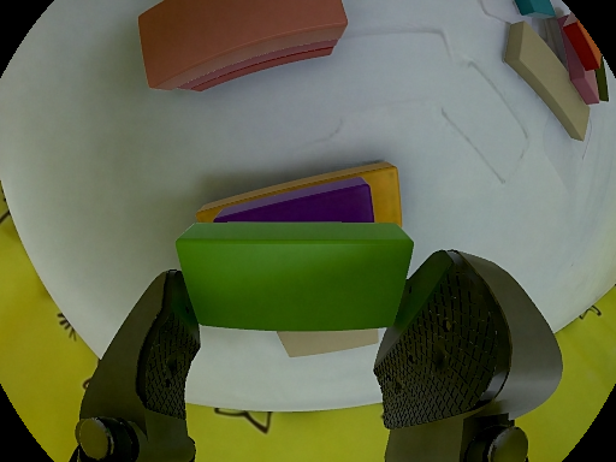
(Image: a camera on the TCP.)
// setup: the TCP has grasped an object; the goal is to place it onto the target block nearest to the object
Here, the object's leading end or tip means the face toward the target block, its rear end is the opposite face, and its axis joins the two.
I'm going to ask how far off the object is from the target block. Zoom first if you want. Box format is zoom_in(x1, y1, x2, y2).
zoom_in(100, 100, 450, 450)
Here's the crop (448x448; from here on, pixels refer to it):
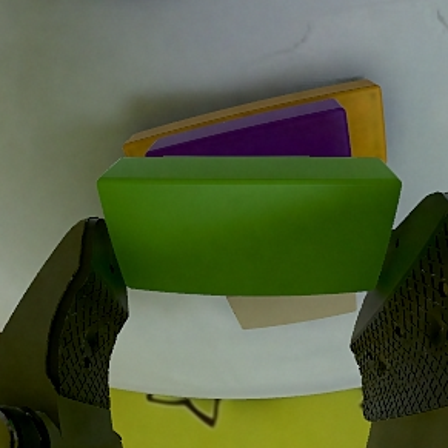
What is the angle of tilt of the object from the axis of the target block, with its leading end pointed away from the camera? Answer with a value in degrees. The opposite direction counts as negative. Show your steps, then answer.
Leading end at (249, 214)
10 mm back along its center line: (247, 239)
If it were straight, that would be at (247, 242)
The difference has a component of 2.2 px closer to the camera
At about 3.68 px/mm, that's 2.2 / 3.68 = 0.6 mm
Its rear end leans asin(0.6 / 10) = 3° that way, so its leading end points farther from the camera
Answer: 3
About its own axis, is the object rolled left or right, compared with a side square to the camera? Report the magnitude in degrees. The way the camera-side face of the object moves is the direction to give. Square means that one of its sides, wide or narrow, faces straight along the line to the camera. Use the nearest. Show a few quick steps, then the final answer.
Across its leading end, its midline runs from (129, 211) to (372, 212)
Square to the camera, that would run from (128, 203) to (370, 220)
So it's rolled about 4° left
Answer: 4° left
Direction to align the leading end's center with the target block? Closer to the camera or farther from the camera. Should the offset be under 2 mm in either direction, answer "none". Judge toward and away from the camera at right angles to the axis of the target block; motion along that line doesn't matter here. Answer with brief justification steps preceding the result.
Leading end at (249, 214), target block at (251, 176)
Gap along the axis ≈ 19.5 mm
Pushed straight on, it lands at (252, 175)
Its miss has a component of 1.5 px closer to the camera
Scale that way ≈ 3.05 px/mm
Offset = 1.5 / 3.05 = 0.5 mm
Answer: none
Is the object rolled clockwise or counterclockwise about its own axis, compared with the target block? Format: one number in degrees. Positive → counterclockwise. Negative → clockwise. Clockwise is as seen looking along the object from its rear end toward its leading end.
-13
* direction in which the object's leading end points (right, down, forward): [-0.01, -0.39, 0.92]
